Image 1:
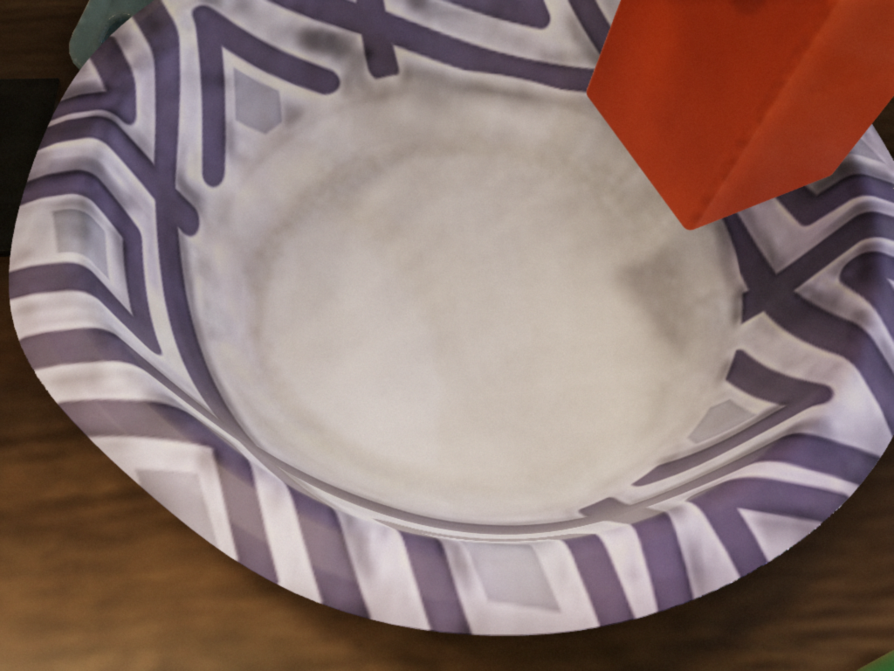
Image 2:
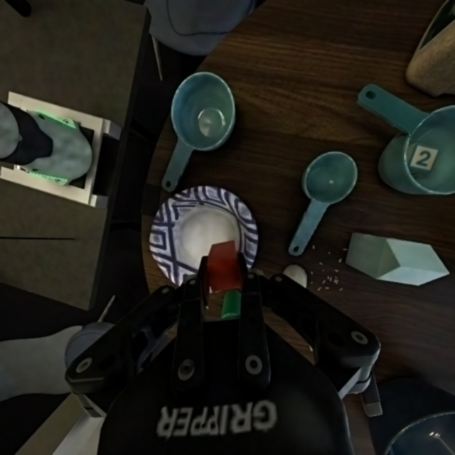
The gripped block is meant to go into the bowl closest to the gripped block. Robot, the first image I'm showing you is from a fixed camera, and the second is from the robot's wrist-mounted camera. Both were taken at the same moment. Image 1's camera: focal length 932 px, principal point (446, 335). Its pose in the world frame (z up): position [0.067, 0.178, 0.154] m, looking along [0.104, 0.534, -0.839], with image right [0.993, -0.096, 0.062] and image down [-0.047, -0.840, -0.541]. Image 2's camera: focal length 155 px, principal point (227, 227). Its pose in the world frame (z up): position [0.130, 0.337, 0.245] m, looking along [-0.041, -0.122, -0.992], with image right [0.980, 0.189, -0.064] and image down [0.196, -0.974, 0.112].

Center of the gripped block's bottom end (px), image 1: (706, 135)
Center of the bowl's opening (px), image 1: (484, 174)
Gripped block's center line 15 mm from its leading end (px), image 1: (746, 66)
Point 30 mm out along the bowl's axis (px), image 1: (505, 29)
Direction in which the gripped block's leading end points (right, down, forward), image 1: [-0.14, 0.48, 0.87]
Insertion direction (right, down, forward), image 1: [-0.06, 0.54, 0.84]
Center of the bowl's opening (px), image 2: (202, 242)
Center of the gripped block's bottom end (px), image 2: (225, 252)
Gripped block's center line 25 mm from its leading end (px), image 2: (224, 260)
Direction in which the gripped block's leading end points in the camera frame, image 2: [0.01, -0.19, 0.98]
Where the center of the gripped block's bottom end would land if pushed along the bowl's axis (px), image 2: (226, 250)
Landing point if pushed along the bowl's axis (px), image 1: (684, 189)

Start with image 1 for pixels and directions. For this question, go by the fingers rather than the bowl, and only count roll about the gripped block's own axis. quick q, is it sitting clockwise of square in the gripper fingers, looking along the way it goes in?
no

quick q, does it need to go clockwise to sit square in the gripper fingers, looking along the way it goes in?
yes

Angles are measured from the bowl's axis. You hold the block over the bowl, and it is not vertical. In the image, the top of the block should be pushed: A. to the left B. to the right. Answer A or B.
A

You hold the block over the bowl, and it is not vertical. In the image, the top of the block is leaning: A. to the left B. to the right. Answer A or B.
B

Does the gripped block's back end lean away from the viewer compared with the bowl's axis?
No

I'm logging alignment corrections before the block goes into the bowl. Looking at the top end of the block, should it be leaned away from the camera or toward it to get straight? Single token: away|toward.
away

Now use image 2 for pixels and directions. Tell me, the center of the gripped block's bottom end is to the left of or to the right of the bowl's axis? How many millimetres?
32.3 mm right
